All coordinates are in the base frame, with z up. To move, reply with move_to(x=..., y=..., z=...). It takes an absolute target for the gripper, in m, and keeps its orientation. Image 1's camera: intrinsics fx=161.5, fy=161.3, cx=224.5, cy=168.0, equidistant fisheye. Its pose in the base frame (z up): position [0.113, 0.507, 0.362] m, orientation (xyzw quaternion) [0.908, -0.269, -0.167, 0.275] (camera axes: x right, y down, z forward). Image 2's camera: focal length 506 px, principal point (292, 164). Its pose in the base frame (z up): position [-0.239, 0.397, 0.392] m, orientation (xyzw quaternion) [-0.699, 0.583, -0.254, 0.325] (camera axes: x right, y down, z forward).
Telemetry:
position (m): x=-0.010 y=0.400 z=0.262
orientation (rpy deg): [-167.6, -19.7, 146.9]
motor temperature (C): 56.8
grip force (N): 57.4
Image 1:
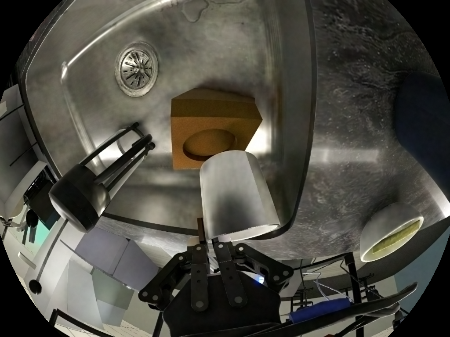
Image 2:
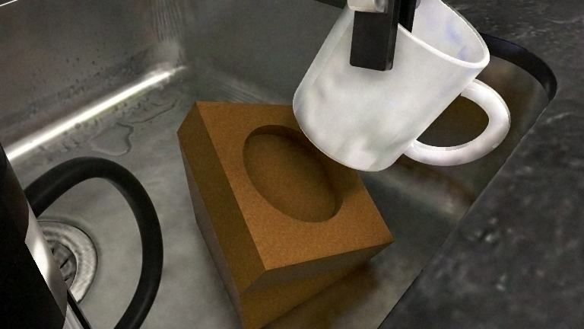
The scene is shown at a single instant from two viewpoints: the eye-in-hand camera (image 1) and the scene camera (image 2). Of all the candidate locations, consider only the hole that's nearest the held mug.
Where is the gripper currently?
x=-0.010 y=0.400 z=0.262
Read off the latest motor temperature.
56.8 C
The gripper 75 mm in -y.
move_to(x=-0.010, y=0.325, z=0.262)
